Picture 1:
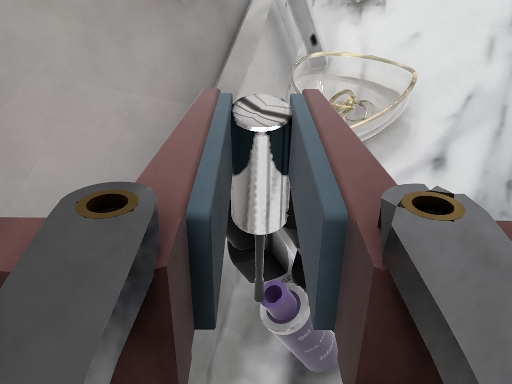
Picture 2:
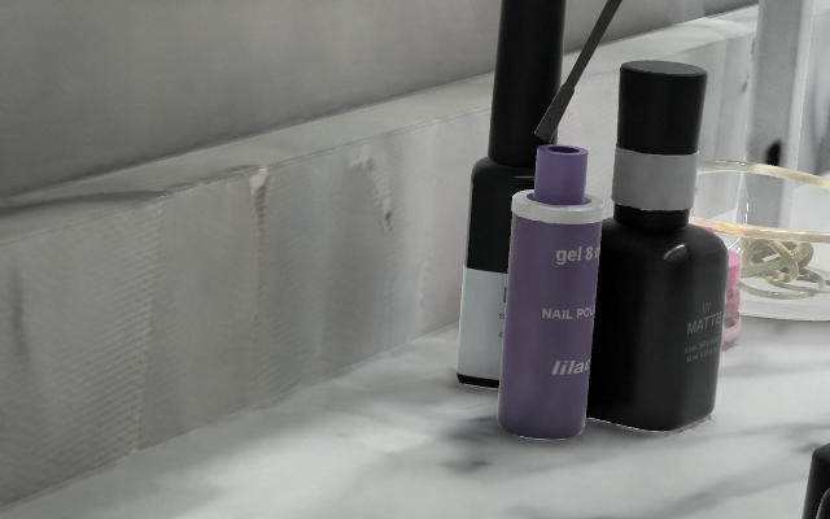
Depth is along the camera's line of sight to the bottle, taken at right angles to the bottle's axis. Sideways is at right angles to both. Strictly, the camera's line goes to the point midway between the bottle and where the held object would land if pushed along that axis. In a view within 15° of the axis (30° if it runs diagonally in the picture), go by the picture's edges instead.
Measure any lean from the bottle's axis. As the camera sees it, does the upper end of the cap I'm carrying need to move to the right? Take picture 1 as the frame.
No
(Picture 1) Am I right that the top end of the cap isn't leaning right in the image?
No
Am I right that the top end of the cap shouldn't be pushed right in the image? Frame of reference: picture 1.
Yes
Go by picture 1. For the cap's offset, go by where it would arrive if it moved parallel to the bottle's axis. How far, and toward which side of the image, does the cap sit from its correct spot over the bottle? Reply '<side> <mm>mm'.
left 4.6mm
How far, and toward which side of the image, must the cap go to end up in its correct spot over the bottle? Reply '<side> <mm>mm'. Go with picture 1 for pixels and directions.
right 4.6mm
